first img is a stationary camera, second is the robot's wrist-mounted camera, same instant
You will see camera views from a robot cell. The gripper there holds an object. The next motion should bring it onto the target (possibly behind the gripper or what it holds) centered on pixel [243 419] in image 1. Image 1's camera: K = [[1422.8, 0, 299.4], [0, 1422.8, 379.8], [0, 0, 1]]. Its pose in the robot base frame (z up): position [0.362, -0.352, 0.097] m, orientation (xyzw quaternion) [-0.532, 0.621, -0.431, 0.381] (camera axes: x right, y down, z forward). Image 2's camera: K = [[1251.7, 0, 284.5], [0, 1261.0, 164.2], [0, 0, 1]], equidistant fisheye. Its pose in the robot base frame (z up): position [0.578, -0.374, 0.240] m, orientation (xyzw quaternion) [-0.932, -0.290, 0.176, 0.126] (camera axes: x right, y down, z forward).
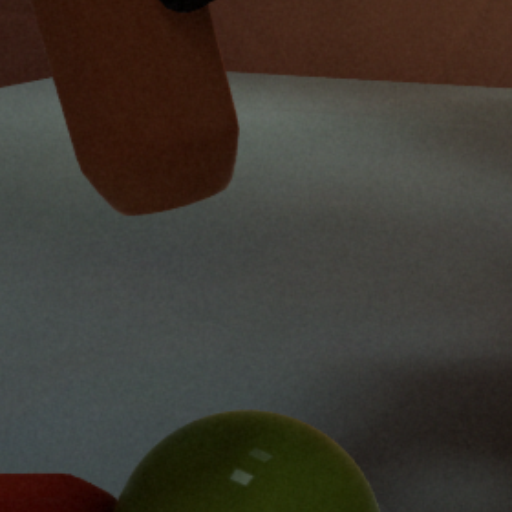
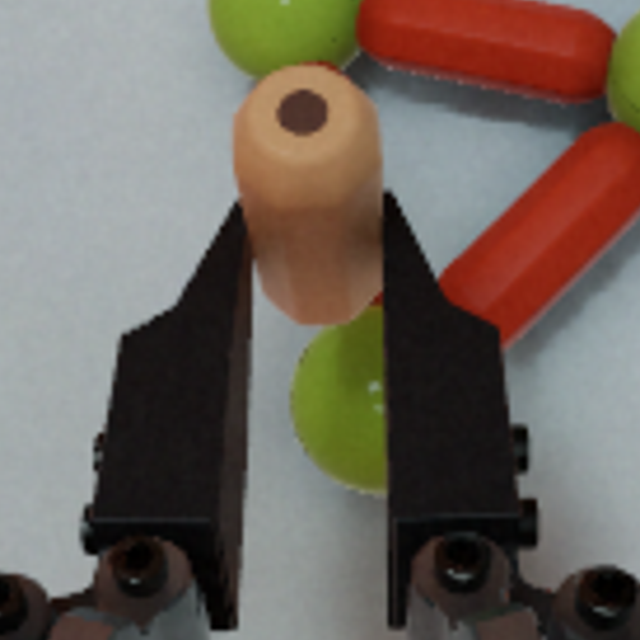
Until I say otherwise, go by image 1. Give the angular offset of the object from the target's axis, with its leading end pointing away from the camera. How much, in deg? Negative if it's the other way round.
-2

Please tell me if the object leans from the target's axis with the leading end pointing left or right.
Right

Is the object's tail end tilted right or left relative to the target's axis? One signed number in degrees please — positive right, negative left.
-13

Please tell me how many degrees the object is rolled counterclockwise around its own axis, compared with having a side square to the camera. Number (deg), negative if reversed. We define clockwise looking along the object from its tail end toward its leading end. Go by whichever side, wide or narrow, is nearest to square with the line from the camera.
-3

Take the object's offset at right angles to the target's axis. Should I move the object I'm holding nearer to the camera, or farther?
I should move it farther.

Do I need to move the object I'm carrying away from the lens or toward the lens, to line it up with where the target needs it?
I need to move it away from the lens.
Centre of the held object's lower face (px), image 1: (235, 420)
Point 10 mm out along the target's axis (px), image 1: (241, 341)
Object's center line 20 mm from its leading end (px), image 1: (190, 256)
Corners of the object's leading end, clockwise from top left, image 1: (151, 414), (315, 373), (329, 427), (145, 474)
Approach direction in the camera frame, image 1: [0.01, 0.94, 0.34]
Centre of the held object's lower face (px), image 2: (330, 345)
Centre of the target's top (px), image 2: (365, 383)
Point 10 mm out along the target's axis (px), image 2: (354, 372)
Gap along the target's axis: 3.1 mm
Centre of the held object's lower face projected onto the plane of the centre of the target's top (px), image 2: (334, 348)
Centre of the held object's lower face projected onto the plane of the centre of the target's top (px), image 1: (236, 445)

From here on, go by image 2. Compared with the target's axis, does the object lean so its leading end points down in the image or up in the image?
Down

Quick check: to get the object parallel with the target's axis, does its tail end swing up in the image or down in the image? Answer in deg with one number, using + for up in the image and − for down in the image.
-8
